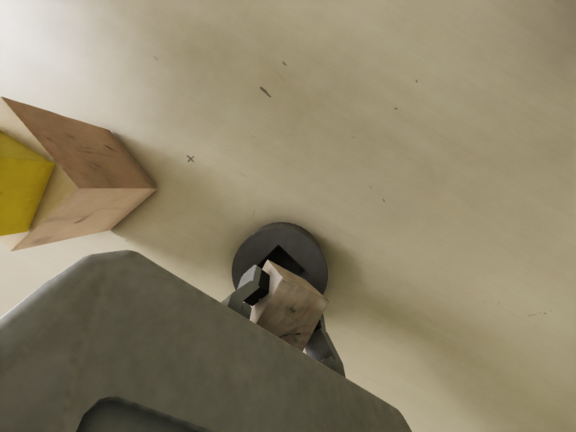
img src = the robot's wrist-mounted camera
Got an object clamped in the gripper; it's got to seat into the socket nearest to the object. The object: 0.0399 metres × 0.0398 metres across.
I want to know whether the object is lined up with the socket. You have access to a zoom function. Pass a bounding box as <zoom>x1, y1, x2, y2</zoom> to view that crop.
<zoom>210, 220, 330, 340</zoom>
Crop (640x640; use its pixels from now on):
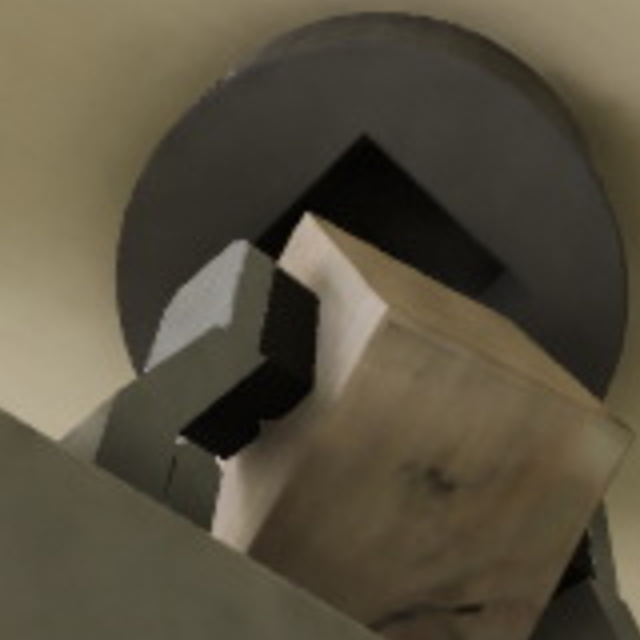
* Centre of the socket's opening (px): (368, 295)
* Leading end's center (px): (345, 381)
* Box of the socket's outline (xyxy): [202, 131, 537, 452]
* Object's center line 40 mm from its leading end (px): (435, 523)
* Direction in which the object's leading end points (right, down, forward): [-0.33, -0.07, 0.94]
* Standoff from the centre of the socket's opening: 29.6 mm
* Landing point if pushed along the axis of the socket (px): (366, 298)
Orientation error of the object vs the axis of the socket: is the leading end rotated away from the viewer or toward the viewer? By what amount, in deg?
Away, 9 deg
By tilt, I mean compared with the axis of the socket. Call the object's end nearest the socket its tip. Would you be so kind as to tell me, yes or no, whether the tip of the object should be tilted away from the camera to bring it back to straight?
No
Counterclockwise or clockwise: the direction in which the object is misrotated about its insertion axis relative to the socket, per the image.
counterclockwise
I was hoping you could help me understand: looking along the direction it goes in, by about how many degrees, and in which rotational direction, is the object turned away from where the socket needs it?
11° counterclockwise
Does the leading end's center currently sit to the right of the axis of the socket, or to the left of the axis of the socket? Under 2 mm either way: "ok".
ok
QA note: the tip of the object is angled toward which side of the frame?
Left
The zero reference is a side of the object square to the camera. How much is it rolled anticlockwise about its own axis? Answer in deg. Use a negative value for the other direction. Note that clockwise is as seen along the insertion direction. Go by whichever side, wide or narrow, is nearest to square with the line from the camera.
28
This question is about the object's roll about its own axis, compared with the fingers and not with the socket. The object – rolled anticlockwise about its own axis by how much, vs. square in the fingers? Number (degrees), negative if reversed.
8
